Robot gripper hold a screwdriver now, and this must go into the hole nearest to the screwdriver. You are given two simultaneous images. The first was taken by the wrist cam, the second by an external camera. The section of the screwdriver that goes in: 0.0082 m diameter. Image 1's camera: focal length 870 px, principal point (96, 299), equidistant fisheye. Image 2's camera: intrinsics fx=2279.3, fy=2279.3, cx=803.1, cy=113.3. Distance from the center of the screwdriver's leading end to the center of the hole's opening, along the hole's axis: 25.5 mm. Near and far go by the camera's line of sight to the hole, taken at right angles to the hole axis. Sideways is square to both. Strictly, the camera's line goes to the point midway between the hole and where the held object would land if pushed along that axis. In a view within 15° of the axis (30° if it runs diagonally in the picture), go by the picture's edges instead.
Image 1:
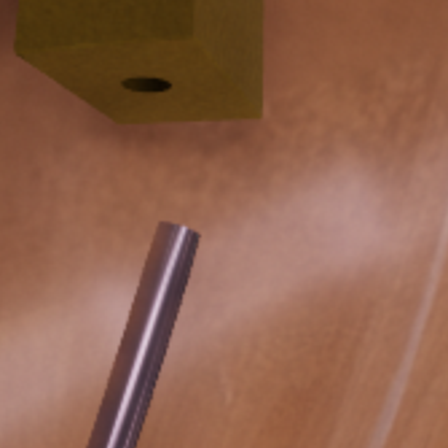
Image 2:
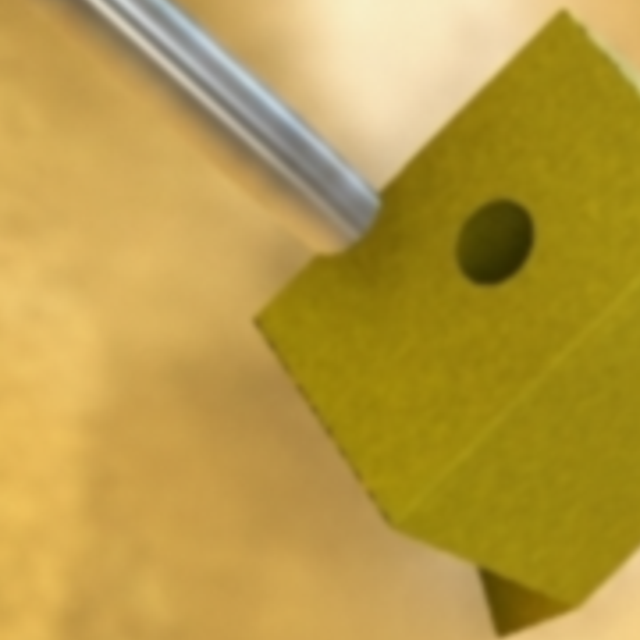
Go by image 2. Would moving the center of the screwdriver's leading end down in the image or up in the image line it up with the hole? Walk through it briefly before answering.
Leading end at (344, 219), hole at (494, 242)
Gap along the axis ≈ 25.5 mm
Pushed straight in, it lands at (496, 310)
Its miss has a component of 57.0 px down in the image
Scale that way ≈ 10.22 px/mm
Offset = 57.0 / 10.22 = 5.6 mm
Answer: Up

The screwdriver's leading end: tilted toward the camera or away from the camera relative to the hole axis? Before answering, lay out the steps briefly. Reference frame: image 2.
If it were straight, the screwdriver would be seen about 43° from end-on
It's seen about 54° from end-on
Its tail end leans 54 - 43 = 11° away from the camera, so its leading end points toward the camera
Answer: Toward

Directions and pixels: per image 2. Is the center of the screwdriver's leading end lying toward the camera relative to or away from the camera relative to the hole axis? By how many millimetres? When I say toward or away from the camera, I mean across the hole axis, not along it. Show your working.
Image 2: leading end at (344, 219), hole at (494, 242)
Image 1: leading end at (179, 228), hole at (146, 84)
Let g be the gap along the axis, d the offset away from image 2's camera, and s the offset downward in image 2
s ≈ 5.6 mm
In image 2 it looks 12.2 mm out along the axis: 0.63 g + 0.78 d - 0.01 s = 12.2
In image 1 it looks 24.7 mm out along the axis: 0.95 g + 0.19 d + 0.24 s = 24.7
Solving: g = 25.6 mm, d = -4.9 mm
Answer: Toward, 4.9 mm
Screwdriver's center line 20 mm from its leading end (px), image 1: (146, 337)
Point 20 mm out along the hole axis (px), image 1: (140, 193)
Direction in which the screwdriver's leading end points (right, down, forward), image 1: [0.30, -0.95, 0.05]
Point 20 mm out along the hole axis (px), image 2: (379, 167)
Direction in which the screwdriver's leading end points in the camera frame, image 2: [0.47, 0.57, 0.67]
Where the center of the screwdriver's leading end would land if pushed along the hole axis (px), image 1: (186, 89)

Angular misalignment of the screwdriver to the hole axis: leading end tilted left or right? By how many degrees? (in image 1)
Right, 14°

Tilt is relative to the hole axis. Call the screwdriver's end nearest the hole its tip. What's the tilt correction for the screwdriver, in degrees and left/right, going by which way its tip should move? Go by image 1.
14° left
